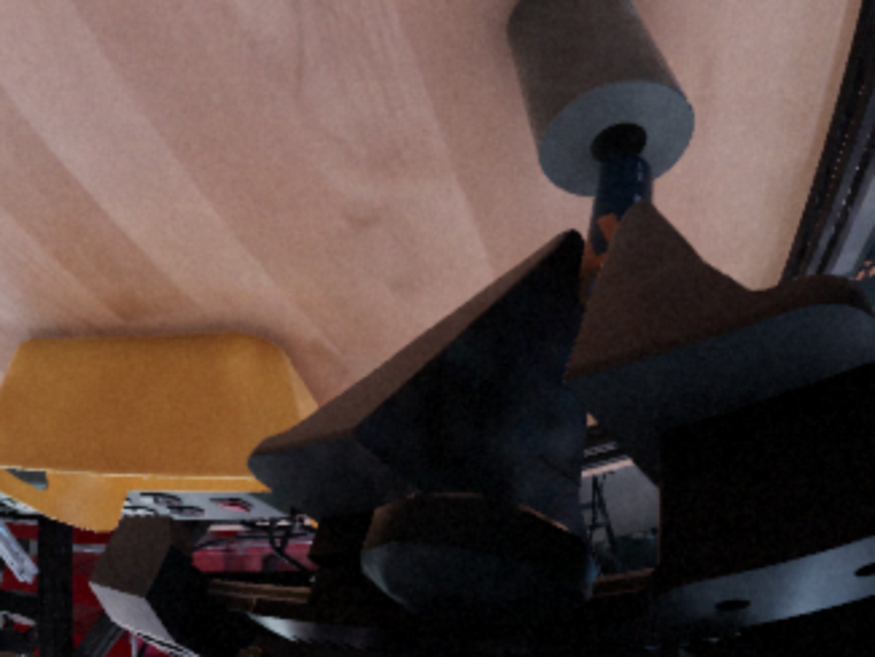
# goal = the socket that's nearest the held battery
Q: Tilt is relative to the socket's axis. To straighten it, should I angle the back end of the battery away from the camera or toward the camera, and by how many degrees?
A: Away from the camera, 27 degrees

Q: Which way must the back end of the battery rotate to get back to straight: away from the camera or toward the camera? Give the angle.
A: Away from the camera, 27°

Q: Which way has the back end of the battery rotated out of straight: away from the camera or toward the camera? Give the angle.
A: Toward the camera, 27°

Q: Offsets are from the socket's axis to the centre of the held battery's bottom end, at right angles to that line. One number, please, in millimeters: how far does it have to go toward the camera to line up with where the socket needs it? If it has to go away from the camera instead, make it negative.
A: +7.9 mm

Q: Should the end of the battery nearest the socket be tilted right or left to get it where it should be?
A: left

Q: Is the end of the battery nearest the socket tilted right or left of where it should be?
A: right
